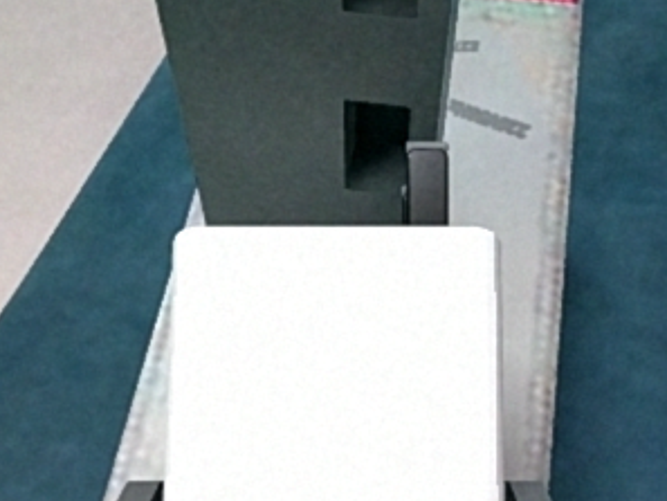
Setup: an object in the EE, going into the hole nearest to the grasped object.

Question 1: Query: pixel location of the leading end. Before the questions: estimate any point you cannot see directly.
(424, 165)
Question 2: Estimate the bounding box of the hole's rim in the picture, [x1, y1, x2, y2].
[343, 99, 411, 196]
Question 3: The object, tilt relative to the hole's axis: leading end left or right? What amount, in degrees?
10.2° left
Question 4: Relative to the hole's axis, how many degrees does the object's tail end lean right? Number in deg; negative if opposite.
+10.2
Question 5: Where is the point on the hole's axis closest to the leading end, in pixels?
(372, 165)
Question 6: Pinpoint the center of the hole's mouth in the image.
(375, 150)
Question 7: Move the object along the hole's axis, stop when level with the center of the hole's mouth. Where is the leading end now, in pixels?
(427, 150)
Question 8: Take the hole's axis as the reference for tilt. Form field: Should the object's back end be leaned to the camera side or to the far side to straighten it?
The back end should be leaned 14.9° to the camera side.
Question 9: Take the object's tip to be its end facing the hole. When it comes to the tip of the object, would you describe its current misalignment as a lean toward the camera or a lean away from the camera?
Toward
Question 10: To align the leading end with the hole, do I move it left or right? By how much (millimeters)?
8.4 mm left
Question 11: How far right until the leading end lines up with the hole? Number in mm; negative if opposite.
-8.4
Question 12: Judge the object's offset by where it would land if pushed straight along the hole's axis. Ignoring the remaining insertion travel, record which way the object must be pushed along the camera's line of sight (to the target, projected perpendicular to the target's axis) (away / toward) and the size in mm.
Away, 2.1 mm
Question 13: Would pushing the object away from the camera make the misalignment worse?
No
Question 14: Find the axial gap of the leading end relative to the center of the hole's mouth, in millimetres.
3.3
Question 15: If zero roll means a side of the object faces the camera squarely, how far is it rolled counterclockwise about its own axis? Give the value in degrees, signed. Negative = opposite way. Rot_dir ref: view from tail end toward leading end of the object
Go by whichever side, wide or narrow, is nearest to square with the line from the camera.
-4.2
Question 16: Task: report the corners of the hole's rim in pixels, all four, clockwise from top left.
(343, 99), (411, 107), (404, 196), (344, 189)
